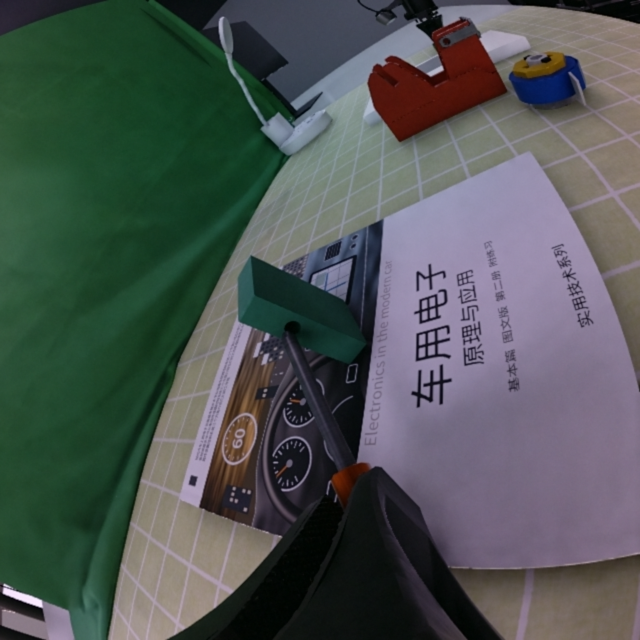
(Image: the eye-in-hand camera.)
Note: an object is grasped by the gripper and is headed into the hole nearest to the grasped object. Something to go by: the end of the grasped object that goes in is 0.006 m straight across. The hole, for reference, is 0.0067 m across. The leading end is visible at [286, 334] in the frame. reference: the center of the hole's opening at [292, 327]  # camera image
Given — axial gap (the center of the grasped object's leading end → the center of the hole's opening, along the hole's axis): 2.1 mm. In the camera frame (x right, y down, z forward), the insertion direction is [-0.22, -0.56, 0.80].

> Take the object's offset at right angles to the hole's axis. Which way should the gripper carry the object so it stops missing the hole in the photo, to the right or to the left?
It should carry it to the right.
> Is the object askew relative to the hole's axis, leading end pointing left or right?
left
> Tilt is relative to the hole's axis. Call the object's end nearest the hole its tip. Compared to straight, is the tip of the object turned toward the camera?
Yes
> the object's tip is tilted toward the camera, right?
yes
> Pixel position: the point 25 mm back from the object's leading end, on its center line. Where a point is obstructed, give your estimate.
[308, 383]
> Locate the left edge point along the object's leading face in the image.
[281, 336]
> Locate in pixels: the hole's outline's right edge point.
[300, 325]
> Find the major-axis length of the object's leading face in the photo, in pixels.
12
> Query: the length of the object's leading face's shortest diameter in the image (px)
8
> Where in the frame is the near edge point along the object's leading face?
[286, 330]
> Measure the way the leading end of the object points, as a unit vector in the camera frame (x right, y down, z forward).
[-0.37, -0.67, 0.65]
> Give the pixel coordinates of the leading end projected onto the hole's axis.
[293, 330]
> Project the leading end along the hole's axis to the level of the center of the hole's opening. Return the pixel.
[286, 331]
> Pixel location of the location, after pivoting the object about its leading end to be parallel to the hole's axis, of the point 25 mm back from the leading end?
[297, 377]
